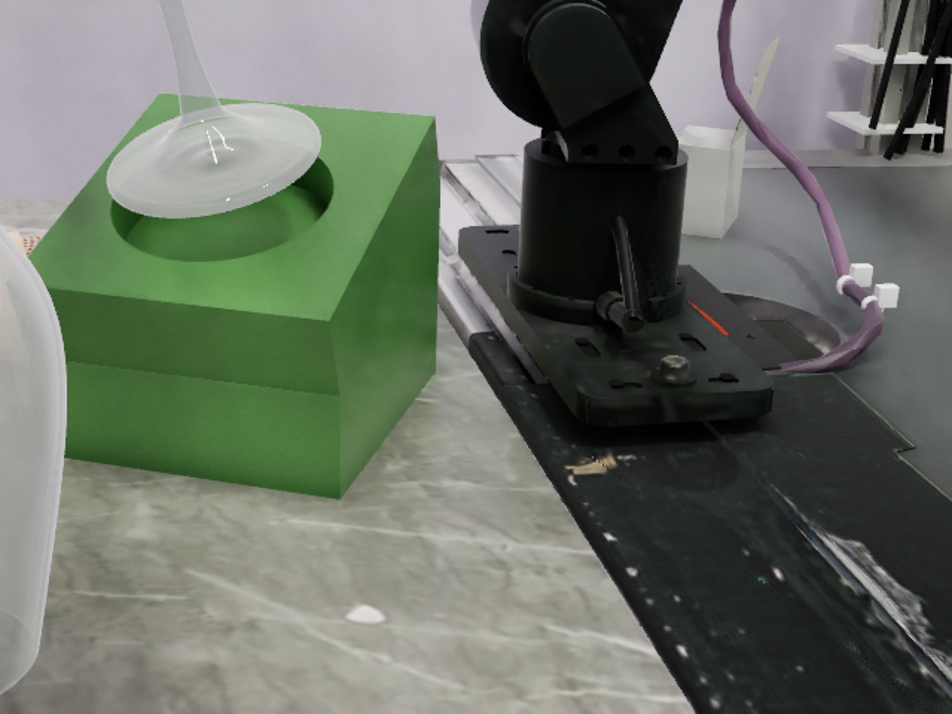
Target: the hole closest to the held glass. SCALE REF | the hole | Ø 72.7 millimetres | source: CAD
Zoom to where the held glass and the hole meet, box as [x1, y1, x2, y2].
[50, 0, 480, 430]
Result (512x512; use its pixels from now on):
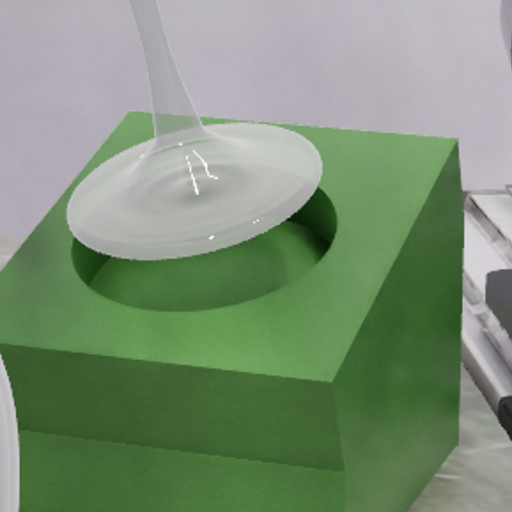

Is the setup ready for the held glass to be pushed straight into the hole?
No. Tilt the held glass's rear end 4° right and 5° toward the camera, pivoting on its leading end. Then guide it straight in.

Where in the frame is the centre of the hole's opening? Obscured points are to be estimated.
(205, 233)

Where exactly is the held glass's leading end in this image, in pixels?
(197, 196)

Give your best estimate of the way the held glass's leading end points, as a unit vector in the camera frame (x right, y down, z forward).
[0.14, 0.80, 0.58]

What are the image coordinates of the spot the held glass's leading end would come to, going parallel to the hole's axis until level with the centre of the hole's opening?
(204, 232)
